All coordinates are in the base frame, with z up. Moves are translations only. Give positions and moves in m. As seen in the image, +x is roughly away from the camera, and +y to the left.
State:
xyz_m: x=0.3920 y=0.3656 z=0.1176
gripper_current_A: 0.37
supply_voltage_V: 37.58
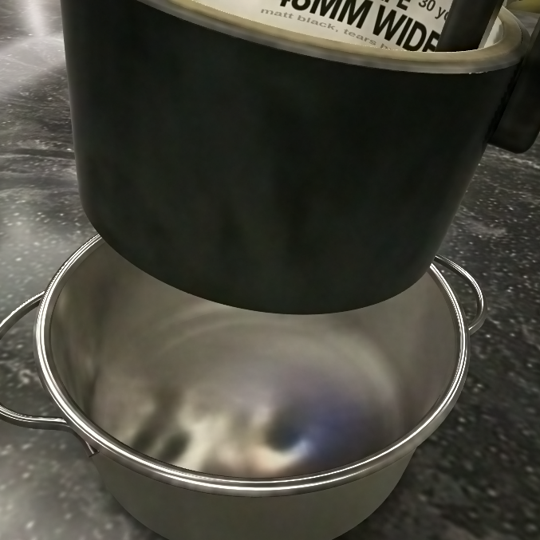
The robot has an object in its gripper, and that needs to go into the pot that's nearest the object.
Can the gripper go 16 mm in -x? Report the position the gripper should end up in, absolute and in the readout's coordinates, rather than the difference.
x=0.3760 y=0.3656 z=0.1176
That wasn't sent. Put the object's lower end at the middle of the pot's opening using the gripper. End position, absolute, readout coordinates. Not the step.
x=0.3923 y=0.3664 z=0.0812
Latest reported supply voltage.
37.58 V
